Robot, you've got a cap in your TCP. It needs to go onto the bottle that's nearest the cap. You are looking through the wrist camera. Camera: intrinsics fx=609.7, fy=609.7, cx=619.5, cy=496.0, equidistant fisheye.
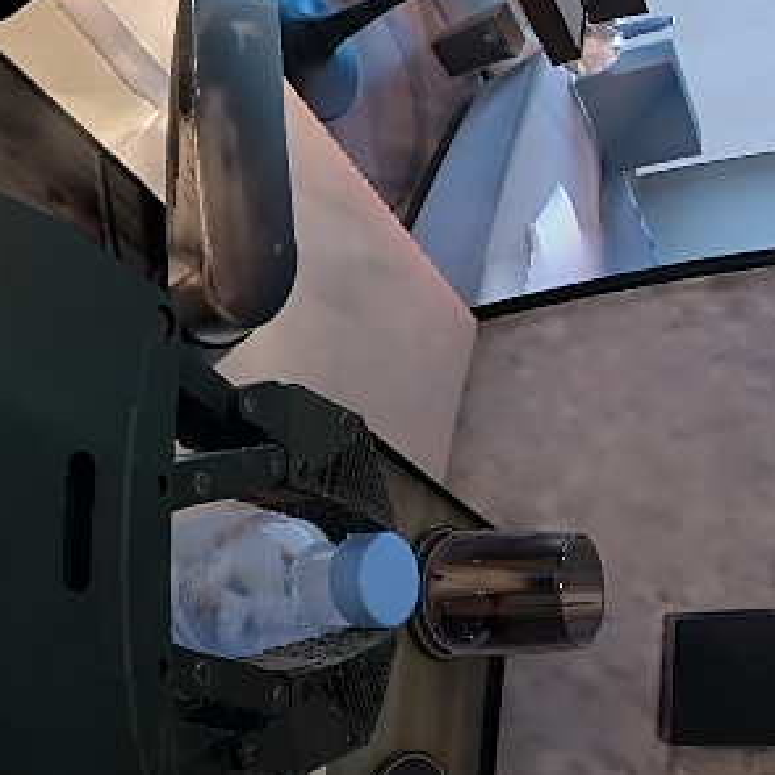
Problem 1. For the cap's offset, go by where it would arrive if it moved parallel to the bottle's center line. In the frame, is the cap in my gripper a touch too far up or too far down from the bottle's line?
up
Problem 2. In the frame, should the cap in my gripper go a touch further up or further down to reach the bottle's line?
down
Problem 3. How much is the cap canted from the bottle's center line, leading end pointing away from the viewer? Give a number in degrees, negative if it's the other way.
-0.4
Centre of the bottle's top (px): (346,588)
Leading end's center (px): (360,580)
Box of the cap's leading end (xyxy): [328, 534, 389, 626]
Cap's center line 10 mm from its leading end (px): (382,580)
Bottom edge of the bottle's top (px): (347,626)
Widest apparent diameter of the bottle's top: 76 px
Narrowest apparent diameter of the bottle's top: 51 px
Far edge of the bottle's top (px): (371,587)
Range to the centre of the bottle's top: 21.0 cm
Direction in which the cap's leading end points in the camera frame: [-0.95, 0.08, 0.31]
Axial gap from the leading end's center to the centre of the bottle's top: 7 mm
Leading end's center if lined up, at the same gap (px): (360,588)
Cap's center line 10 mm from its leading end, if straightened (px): (382,580)
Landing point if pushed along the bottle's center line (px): (346,580)
